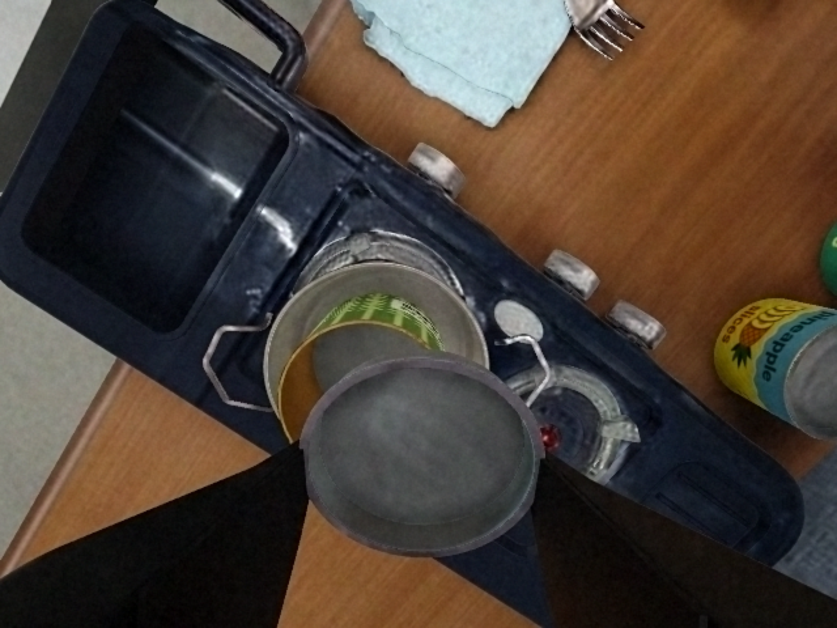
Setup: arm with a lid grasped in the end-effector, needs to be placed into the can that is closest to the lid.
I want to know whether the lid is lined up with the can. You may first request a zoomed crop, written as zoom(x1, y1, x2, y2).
zoom(260, 168, 720, 628)
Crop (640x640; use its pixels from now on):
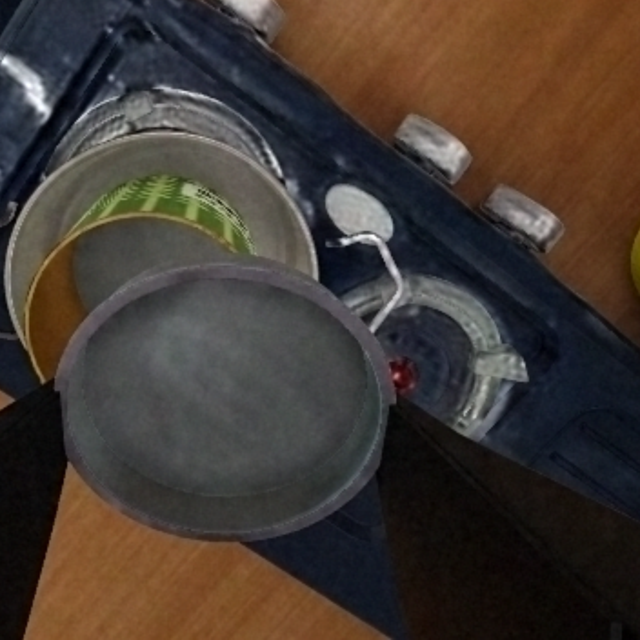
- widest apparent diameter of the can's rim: 237 px
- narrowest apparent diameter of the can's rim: 218 px
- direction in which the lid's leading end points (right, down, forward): [0.02, -0.36, 0.93]
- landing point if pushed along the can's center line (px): (223, 319)
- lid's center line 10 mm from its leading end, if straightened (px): (223, 409)
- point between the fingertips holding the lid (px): (229, 407)
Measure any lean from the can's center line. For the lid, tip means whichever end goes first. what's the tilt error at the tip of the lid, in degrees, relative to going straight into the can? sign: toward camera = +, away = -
+8°
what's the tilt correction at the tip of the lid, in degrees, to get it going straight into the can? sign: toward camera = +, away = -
-8°
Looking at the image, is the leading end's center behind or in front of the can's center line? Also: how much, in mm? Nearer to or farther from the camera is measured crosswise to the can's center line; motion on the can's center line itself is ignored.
6.0 mm in front
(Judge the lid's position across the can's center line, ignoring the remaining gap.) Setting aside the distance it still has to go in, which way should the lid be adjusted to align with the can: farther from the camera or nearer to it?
Farther
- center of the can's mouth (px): (147, 331)
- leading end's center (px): (223, 381)
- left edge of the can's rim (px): (28, 315)
